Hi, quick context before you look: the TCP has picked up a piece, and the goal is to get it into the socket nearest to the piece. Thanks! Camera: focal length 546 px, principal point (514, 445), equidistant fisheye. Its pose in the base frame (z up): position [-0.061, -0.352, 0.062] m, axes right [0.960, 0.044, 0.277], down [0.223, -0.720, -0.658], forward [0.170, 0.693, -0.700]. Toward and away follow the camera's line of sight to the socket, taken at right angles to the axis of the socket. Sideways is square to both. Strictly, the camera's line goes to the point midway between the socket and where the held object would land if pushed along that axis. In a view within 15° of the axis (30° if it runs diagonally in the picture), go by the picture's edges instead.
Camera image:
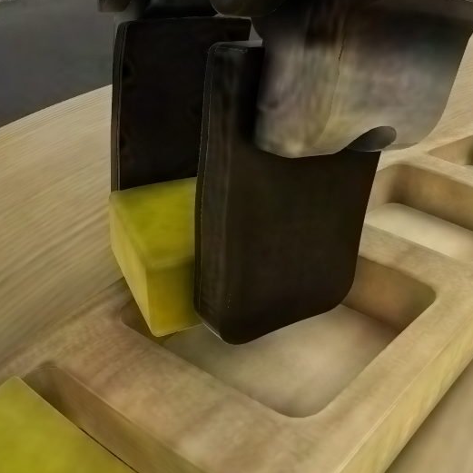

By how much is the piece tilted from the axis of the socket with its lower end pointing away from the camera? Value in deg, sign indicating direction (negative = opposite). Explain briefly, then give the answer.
If it were straight, the piece would be seen about 60° from end-on
It's seen about 63° from end-on
Its upper end leans 63 - 60 = 3° further from the camera, so its lower end points nearer to the camera
Answer: -3
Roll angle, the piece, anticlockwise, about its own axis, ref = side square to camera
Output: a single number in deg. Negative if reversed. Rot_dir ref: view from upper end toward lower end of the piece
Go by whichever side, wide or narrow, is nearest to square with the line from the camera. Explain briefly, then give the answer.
Across its lower end, its midline runs from (128, 289) to (305, 250)
Square to the camera, that would run from (127, 273) to (315, 264)
So it's rolled about 20° anticlockwise
Answer: 20
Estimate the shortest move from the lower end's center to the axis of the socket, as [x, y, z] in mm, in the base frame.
[11.6, -2.4, 0.0]
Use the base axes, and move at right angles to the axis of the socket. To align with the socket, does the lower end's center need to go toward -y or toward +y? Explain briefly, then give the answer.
Move to the right ≈ 9.5 mm, along [0.90, 0.43, 0.00]
Move further from the camera ≈ -7.1 mm, along [-0.43, 0.90, 0.00]
y: 9.5 × 0.43 + -7.1 × 0.9 = -2.3 mm
Answer: -y
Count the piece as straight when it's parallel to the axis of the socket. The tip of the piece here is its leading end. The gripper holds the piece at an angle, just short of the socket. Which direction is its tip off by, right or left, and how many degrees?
Left, 2 degrees
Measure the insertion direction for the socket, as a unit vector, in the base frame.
[0.00, 0.00, -1.00]
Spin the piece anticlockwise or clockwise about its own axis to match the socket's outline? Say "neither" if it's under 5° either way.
anticlockwise
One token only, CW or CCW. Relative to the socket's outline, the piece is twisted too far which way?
CW
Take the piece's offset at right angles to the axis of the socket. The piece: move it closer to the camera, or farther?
Closer
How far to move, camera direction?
7.1 mm toward the camera.
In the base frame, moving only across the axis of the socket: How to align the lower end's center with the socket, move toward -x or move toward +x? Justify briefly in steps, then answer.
Move to the right ≈ 9.5 mm, along [0.90, 0.43, 0.00]
Move further from the camera ≈ -7.1 mm, along [-0.43, 0.90, 0.00]
x: 9.5 × 0.9 + -7.1 × -0.43 = 11.6 mm
Answer: +x
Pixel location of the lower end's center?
(221, 266)
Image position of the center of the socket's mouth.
(280, 297)
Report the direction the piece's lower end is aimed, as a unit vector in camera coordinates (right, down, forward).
[-0.29, 0.71, 0.65]
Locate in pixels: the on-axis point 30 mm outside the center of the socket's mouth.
(293, 105)
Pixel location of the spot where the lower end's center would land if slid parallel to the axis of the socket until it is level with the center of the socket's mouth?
(221, 277)
